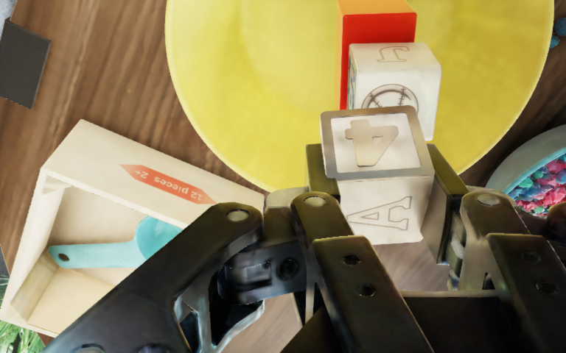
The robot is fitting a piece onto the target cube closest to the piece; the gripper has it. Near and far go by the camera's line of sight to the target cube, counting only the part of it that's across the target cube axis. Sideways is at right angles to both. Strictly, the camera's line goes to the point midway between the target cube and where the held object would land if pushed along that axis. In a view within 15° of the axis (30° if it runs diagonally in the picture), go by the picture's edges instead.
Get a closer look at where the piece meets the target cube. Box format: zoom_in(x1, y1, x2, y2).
zoom_in(210, 0, 480, 270)
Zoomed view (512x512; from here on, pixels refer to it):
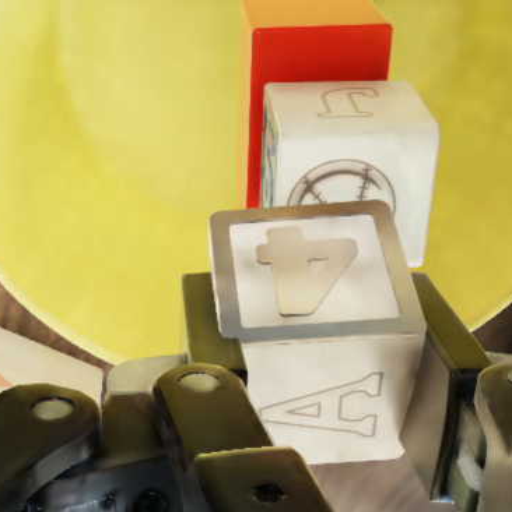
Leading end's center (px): (294, 271)
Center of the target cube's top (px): (353, 202)
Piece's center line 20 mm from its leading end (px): (311, 355)
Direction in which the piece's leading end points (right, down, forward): [-0.02, -0.71, 0.70]
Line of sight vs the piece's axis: 43°
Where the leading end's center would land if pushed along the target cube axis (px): (281, 213)
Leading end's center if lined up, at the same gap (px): (375, 260)
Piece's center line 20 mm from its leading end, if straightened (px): (308, 331)
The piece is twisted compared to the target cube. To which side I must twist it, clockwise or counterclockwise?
Clockwise
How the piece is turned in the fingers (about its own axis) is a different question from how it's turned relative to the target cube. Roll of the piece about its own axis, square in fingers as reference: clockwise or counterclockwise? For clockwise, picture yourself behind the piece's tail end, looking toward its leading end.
Counterclockwise
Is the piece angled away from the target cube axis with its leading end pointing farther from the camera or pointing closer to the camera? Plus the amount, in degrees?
14° closer
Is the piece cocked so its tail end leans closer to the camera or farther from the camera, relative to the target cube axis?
Farther
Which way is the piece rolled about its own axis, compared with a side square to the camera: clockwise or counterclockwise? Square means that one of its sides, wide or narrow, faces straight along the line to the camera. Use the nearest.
Clockwise
